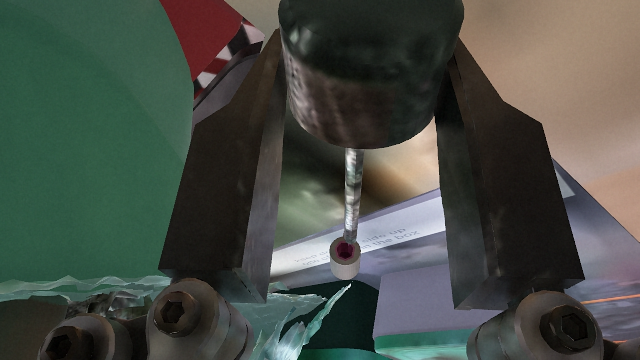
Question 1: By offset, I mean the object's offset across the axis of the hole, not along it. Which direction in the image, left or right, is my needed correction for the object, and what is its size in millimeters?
Left, 2.7 mm

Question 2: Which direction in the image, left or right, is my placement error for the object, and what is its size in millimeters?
Right, 2.7 mm

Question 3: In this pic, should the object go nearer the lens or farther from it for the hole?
Nearer

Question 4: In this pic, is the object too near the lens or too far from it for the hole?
Too far
